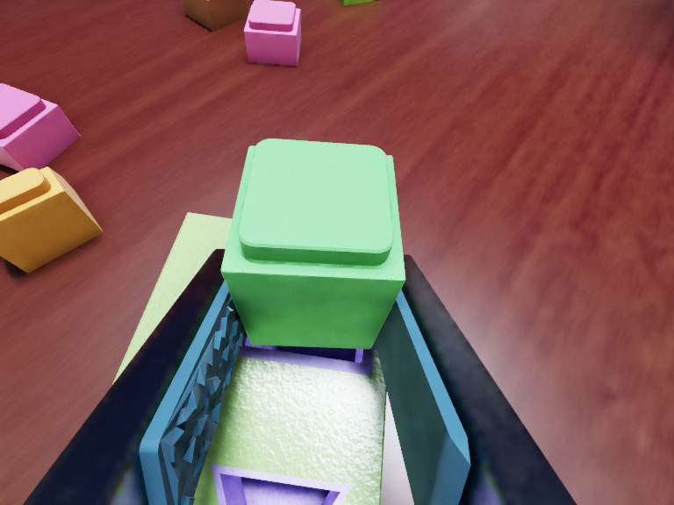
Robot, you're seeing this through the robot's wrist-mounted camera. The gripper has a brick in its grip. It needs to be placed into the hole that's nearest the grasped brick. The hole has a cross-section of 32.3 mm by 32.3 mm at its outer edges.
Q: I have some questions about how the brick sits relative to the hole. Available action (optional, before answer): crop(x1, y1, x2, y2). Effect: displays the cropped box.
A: crop(130, 130, 460, 460)
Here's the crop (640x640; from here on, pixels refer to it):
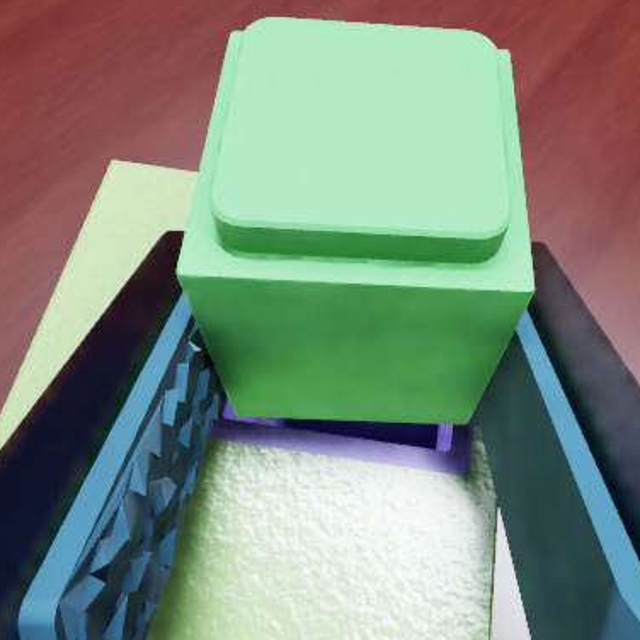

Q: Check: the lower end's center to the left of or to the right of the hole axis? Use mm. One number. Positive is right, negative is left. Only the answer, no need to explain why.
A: 0.4

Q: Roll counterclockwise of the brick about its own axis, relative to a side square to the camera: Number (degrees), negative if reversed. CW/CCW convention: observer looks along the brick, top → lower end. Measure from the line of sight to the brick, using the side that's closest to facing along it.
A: -0.5

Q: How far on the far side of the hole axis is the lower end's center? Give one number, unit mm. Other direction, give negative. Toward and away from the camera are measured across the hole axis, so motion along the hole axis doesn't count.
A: 0.6

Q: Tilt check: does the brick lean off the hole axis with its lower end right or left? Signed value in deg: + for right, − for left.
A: -0.8

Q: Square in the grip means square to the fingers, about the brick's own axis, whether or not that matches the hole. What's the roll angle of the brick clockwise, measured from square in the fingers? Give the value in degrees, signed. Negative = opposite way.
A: 1.5

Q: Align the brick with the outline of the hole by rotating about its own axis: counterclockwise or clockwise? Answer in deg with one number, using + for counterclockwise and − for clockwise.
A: -6.5
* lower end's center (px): [358, 315]
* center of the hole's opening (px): [355, 328]
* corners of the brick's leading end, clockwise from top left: [263, 221], [460, 232], [468, 425], [233, 416]
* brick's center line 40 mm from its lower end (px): [366, 135]
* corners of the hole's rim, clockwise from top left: [274, 224], [468, 252], [450, 452], [222, 417]
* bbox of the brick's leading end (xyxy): [233, 221, 468, 425]
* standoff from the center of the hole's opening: 3.6 mm
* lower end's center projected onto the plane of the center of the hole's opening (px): [357, 325]
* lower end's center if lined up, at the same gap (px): [355, 319]
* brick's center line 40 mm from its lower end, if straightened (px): [360, 150]
